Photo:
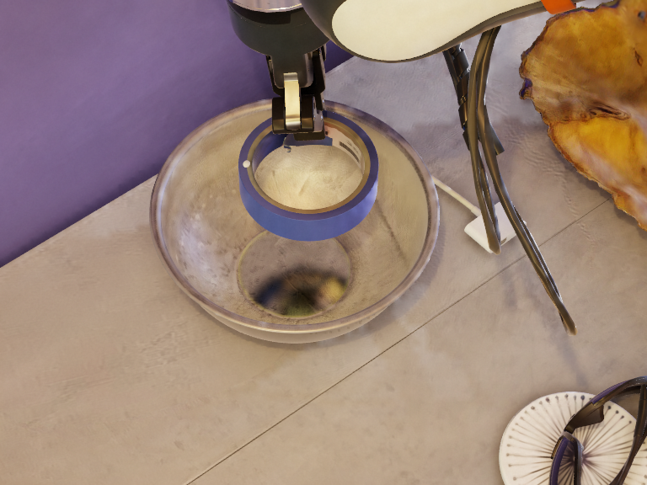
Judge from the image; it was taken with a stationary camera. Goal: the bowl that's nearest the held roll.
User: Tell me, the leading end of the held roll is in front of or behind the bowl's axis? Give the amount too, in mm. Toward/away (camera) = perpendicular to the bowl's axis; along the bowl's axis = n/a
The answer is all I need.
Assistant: 14 mm behind

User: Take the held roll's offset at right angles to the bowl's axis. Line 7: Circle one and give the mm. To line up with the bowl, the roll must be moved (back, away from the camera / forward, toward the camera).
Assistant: Forward, toward the camera, 14 mm
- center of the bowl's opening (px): (294,209)
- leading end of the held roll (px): (308,184)
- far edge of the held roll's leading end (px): (308,130)
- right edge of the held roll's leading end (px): (377,185)
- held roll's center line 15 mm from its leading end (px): (308,171)
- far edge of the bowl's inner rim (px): (296,102)
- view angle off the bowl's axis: 36°
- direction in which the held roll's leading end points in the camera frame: [-0.01, 0.56, 0.83]
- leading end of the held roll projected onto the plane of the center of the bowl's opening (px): (308,192)
